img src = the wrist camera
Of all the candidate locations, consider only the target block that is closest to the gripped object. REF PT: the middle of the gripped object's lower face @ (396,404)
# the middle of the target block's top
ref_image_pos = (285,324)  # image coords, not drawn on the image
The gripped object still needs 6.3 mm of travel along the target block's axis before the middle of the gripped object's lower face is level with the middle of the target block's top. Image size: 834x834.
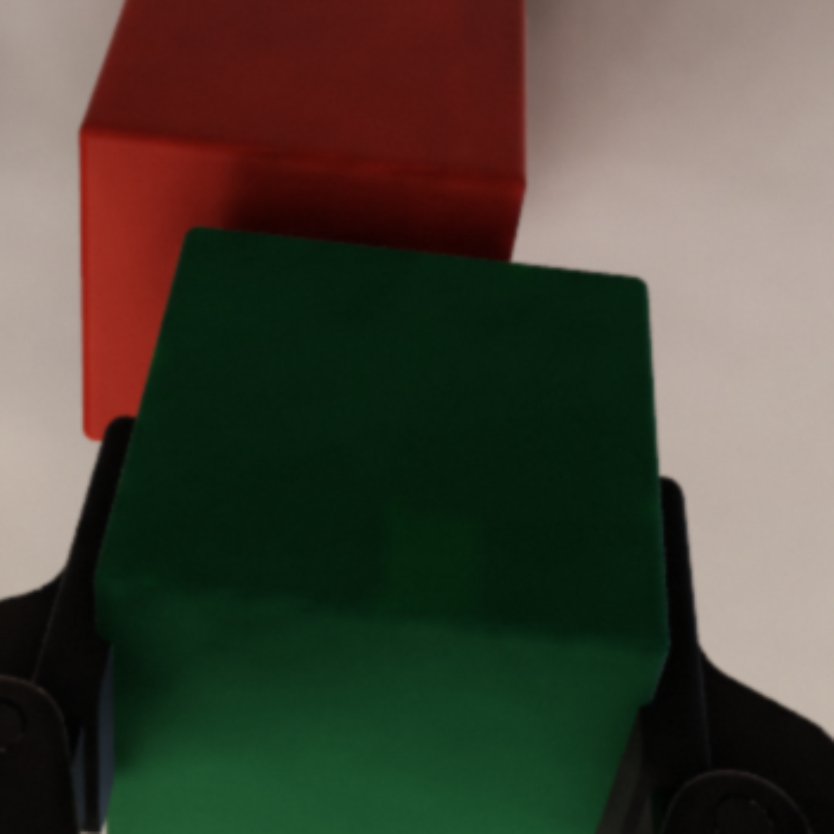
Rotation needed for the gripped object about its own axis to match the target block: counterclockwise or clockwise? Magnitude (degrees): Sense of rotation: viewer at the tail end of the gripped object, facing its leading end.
clockwise, 1°

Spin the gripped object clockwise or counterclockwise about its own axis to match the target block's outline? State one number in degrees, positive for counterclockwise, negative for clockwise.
-1

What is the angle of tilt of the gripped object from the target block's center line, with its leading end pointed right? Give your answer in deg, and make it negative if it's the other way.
1

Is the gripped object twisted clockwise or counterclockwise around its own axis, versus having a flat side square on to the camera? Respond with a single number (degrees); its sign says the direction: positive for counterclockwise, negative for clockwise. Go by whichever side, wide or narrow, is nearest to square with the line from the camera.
-1

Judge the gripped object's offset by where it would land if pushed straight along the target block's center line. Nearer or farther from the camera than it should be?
farther

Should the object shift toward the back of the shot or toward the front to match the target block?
Toward the front

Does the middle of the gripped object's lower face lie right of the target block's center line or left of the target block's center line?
right

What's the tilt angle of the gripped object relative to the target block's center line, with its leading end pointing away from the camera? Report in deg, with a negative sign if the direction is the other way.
-1
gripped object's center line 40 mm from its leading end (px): (367,687)
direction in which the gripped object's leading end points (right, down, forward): [0.10, -0.66, 0.74]
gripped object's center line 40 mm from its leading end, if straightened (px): (373,685)
